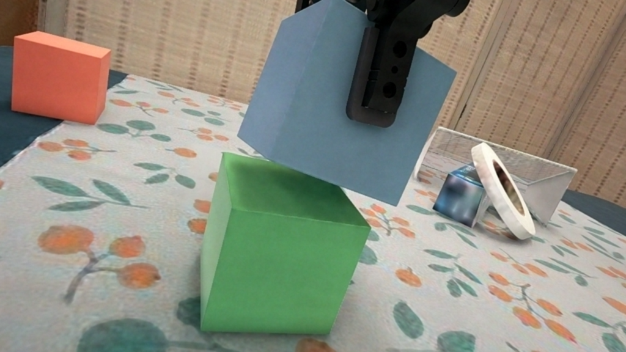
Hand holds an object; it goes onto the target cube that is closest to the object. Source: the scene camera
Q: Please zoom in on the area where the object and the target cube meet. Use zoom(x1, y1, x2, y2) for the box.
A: zoom(200, 0, 490, 290)
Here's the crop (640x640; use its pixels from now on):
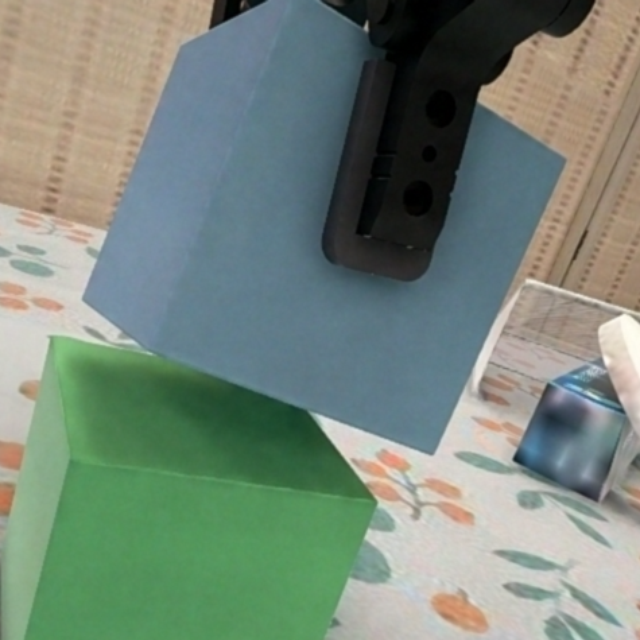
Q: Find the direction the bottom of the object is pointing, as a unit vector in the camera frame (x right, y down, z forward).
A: [-0.38, 0.92, 0.09]
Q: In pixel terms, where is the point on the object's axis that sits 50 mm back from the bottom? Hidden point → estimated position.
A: (323,176)
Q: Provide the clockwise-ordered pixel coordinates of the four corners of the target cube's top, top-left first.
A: (49,333), (286,379), (382,502), (68,456)
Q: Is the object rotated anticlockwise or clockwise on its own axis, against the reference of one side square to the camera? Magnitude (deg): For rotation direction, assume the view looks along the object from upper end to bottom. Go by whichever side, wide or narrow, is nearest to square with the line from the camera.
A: Anticlockwise, 25°
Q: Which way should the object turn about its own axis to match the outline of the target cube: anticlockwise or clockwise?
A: Clockwise
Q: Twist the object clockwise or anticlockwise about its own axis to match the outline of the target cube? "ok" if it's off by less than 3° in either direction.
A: ok
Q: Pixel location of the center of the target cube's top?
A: (200,409)
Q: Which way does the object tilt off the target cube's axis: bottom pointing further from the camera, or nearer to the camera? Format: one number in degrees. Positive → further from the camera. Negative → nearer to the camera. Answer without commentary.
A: -14
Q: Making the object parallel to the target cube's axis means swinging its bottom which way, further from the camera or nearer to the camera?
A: Further
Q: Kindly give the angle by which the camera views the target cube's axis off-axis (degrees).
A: 69°
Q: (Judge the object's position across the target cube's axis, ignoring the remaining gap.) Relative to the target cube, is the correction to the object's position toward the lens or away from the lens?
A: Away from the lens
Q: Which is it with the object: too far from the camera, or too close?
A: Too close to the camera, 2.3 mm.
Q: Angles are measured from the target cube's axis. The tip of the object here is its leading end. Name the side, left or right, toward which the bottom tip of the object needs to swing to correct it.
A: right
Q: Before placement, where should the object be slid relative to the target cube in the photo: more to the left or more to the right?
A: It should be slid more to the left.
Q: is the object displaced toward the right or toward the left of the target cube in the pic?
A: toward the right
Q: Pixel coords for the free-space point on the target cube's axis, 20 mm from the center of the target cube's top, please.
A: (224,335)
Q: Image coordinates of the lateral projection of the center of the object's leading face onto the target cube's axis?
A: (216,360)
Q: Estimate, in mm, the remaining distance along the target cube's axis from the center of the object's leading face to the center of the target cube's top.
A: 13.3 mm
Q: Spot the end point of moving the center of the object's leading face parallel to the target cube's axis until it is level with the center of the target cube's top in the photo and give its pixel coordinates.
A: (226,421)
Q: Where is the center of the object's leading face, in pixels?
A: (242,372)
